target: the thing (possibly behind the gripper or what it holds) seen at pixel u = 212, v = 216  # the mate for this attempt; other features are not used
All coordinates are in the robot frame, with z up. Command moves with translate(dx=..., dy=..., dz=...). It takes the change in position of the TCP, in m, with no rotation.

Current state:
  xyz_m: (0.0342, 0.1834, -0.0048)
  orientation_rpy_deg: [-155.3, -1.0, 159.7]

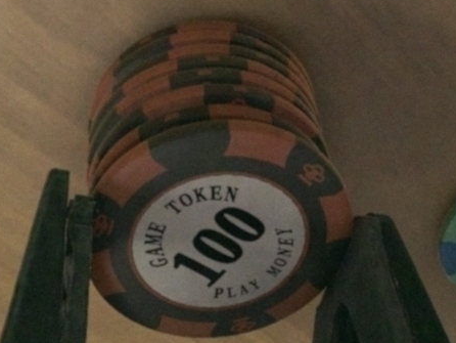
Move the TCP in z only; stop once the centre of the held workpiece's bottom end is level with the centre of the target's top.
translate(dx=0.0000, dy=0.0000, dz=-0.0100)
